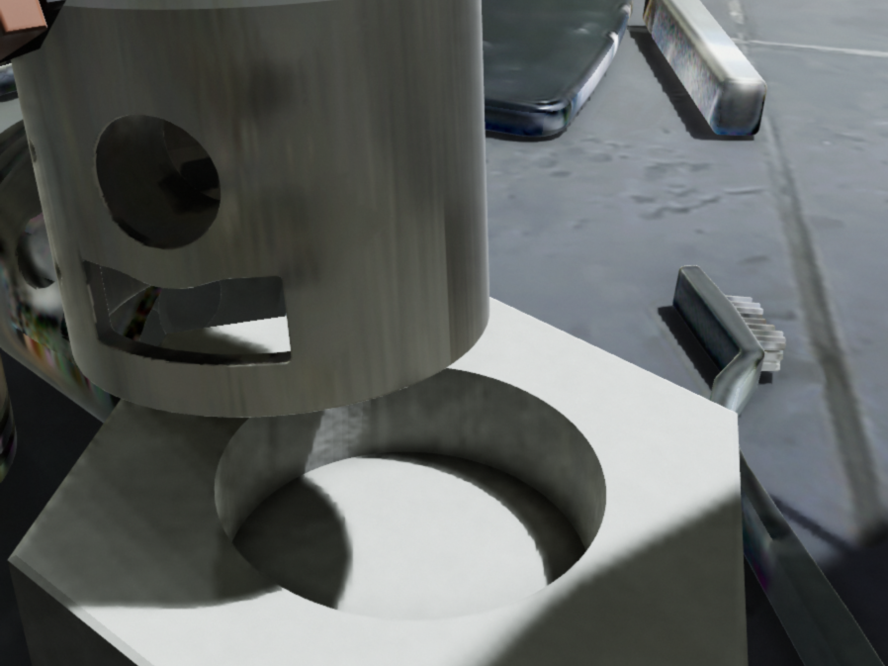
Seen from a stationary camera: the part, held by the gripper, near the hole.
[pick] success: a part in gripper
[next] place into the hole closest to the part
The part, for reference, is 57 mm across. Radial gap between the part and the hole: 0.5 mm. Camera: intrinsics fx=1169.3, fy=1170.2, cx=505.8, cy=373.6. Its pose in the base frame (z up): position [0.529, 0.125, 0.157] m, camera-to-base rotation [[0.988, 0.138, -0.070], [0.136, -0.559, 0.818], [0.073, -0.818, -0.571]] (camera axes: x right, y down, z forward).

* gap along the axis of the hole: 24 mm
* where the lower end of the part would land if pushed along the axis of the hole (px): [291, 452]
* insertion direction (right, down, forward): [-0.07, 0.82, 0.57]
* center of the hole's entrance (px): [413, 475]
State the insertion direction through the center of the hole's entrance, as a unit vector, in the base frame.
[0.00, 0.00, -1.00]
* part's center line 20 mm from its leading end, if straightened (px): [281, 188]
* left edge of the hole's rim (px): [215, 478]
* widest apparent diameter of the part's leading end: 419 px
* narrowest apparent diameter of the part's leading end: 169 px
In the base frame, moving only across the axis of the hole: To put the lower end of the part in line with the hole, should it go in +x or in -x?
+x
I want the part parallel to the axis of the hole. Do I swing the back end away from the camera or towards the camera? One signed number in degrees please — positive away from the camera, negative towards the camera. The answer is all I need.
-8
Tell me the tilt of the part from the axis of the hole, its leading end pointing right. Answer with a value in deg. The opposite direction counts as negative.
+4
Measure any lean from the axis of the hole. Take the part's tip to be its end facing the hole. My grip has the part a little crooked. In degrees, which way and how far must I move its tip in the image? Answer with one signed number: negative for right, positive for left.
4°
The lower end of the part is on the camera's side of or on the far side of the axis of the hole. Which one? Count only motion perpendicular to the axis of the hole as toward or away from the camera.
far side
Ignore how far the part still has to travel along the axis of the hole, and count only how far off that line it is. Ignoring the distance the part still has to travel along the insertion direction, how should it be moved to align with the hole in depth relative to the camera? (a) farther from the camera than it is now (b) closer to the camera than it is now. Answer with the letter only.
b
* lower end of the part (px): [286, 318]
